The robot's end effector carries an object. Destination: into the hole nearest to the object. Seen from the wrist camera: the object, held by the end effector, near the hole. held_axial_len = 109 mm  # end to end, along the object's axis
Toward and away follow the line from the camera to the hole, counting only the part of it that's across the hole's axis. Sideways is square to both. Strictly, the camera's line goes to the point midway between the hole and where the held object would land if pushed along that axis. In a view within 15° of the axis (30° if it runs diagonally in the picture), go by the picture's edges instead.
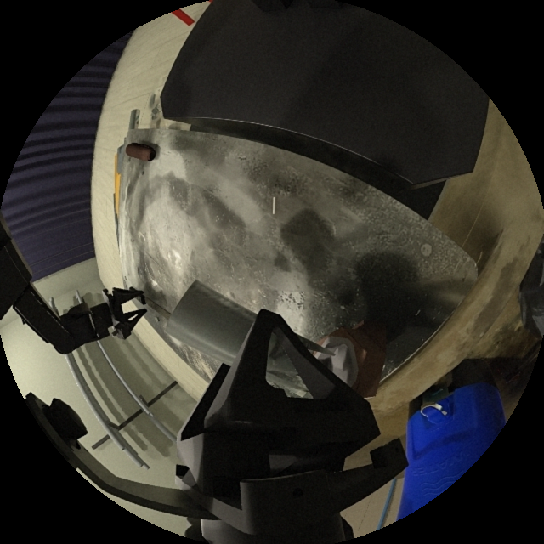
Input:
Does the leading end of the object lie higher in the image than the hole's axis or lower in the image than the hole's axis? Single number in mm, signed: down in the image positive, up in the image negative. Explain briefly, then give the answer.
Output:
Leading end at (320, 371), hole at (332, 367)
Gap along the axis ≈ 11.9 mm
Pushed straight in, it lands at (331, 372)
Its miss has a component of 5.5 px down in the image
Scale that way ≈ 1.23 px/mm
Offset = 5.5 / 1.23 = 4.5 mm
Final answer: 4.5

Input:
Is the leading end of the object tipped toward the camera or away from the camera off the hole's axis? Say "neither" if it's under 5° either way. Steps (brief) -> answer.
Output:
Leading end at (320, 371)
50 mm back along its center line: (262, 349)
If it were straight, that would be at (258, 363)
The difference has a component of 0.6 px away from the camera
At about 0.61 px/mm, that's 0.6 / 0.61 = 1.0 mm
Its tail end leans asin(1.0 / 50) = 1° that way, so its leading end points toward the camera
Final answer: neither

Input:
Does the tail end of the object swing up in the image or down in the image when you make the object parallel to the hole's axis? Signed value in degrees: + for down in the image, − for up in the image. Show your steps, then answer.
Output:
Leading end at (320, 371)
50 mm back along its center line: (262, 349)
If it were straight, that would be at (258, 363)
The difference has a component of 14.6 px up in the image
At about 1.53 px/mm, that's 14.6 / 1.53 = 9.5 mm
Its tail end leans asin(9.5 / 50) = 11° that way, so its leading end points down in the image
Final answer: 11

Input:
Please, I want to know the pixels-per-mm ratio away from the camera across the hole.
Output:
0.9

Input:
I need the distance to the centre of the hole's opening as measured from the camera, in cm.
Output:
15.9 cm

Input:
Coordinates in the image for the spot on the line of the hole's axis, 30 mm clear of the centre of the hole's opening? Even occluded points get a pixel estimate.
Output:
(301, 363)

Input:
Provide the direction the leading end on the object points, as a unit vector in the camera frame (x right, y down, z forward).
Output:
[0.84, 0.50, 0.21]

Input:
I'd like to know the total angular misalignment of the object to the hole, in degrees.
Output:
11°
